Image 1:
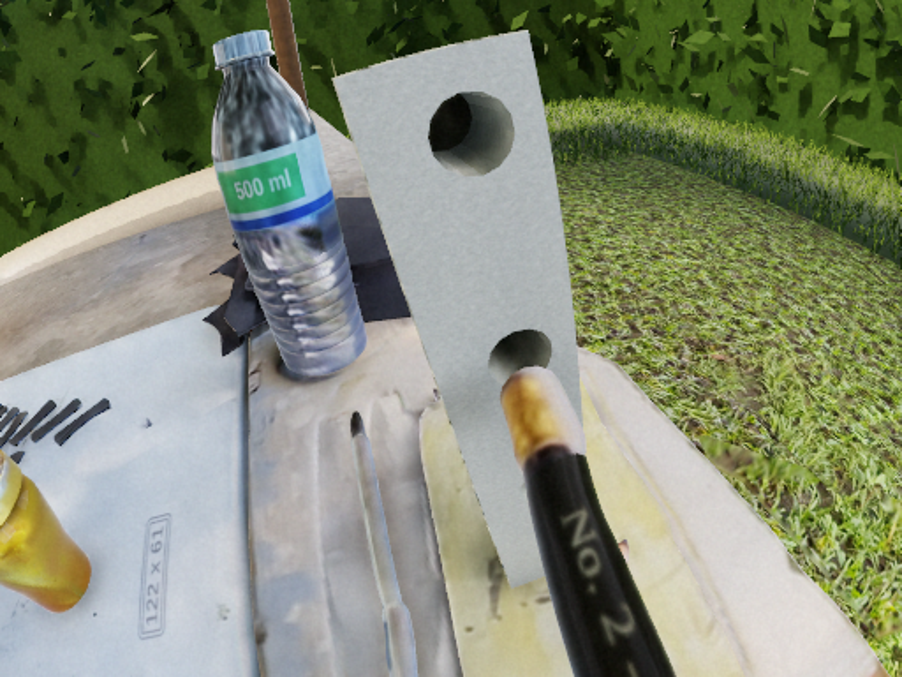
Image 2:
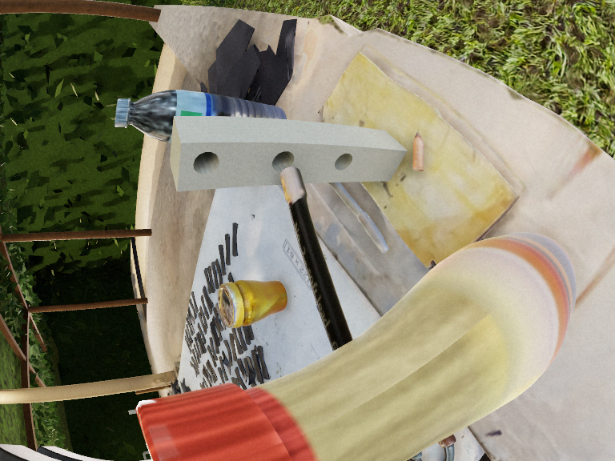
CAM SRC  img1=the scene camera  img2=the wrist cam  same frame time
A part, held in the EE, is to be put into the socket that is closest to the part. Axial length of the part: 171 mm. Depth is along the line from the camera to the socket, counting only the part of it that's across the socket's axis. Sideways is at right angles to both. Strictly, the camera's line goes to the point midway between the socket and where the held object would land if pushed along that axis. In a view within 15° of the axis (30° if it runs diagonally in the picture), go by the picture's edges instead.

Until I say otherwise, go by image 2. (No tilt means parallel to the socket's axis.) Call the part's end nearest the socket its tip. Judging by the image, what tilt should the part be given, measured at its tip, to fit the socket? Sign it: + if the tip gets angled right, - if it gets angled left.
-12°

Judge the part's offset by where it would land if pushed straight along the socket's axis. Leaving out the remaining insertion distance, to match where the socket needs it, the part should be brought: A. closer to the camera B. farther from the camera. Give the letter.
A

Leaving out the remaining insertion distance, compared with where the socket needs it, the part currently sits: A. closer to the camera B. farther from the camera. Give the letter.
B

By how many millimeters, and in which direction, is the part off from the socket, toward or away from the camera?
1.8 mm away from the camera
